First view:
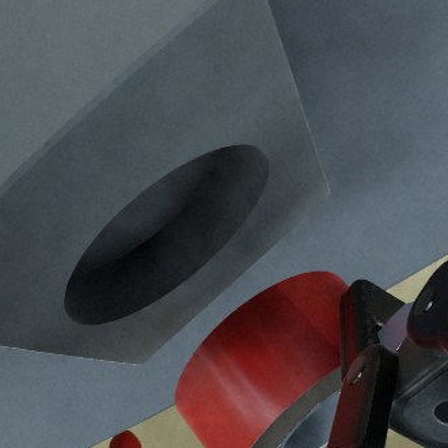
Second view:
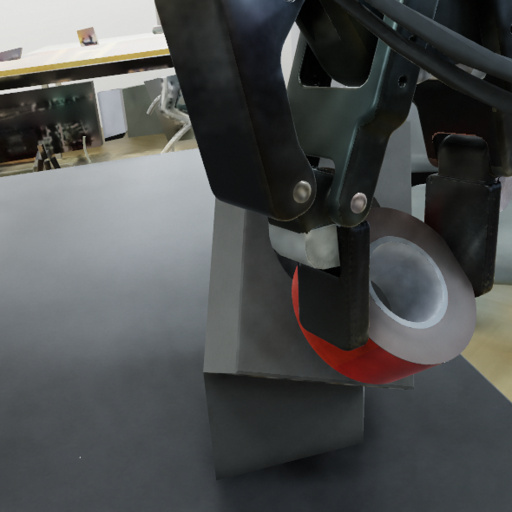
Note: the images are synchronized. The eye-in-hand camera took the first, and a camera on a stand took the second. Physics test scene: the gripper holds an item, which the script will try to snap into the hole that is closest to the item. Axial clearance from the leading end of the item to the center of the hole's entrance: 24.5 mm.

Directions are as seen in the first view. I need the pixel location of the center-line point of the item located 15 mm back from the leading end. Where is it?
(301, 394)

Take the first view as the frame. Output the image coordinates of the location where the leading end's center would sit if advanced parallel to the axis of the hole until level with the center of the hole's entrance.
(201, 277)

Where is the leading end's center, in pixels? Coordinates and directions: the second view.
(359, 308)

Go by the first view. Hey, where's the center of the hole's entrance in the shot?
(171, 240)

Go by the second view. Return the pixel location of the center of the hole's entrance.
(331, 231)

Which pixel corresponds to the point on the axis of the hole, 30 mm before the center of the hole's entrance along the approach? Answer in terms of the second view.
(378, 213)

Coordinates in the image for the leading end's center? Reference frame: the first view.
(264, 350)

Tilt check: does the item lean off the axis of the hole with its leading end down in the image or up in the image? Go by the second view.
Down

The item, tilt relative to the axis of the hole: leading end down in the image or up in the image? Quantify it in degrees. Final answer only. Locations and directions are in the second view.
14° down

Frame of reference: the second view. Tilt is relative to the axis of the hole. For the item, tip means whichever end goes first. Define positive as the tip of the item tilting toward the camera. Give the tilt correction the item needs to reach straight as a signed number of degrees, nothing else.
-6

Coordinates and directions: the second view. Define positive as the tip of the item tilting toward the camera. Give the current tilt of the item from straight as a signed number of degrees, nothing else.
6

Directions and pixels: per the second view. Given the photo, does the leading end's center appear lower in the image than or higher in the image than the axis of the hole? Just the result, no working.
Lower

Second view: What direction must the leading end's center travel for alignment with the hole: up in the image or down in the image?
Up

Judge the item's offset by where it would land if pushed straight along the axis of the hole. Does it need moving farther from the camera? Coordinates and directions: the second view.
Yes.

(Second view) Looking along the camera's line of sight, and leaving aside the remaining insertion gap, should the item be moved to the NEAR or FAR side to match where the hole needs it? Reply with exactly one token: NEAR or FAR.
FAR

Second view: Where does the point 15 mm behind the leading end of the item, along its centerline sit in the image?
(386, 292)

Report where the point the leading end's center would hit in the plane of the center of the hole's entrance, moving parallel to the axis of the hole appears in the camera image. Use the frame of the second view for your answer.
(321, 313)

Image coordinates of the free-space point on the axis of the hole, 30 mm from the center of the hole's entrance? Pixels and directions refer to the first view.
(265, 350)

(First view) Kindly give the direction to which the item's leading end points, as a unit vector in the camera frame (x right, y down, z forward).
[-0.60, -0.59, 0.53]
